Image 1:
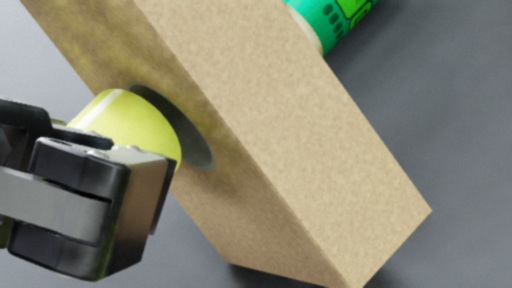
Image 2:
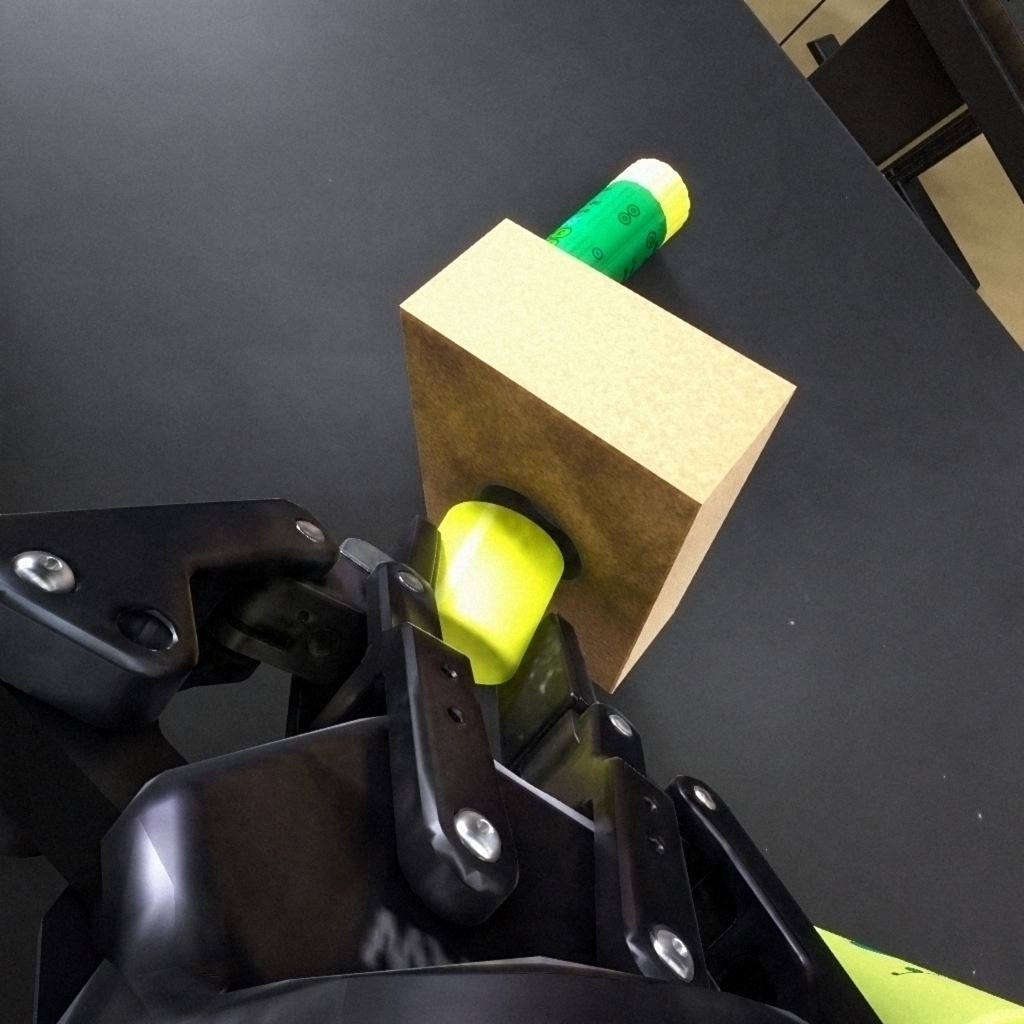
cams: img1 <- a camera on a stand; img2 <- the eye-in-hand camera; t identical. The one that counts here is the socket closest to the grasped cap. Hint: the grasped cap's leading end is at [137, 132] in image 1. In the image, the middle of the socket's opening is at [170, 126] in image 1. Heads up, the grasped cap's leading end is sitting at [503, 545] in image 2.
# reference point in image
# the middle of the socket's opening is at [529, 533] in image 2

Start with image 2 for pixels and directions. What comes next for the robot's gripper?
Swing the grasped cap's tail end 12.9° left and 10.3° away from the camera, pivoting on its leading end. Move the grasped cap 2.7 mm right and 4.7 mm away from the camera. Then push it straight in.
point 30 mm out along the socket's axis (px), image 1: [98, 198]
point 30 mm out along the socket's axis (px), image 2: [448, 621]
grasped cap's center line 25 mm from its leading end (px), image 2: [458, 631]
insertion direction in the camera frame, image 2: [0.63, -0.67, 0.40]
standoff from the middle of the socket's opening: 8.6 mm
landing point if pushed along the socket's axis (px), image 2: [526, 520]
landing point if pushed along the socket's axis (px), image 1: [157, 112]

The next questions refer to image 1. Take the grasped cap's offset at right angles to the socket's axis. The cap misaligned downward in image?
No

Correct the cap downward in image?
Yes
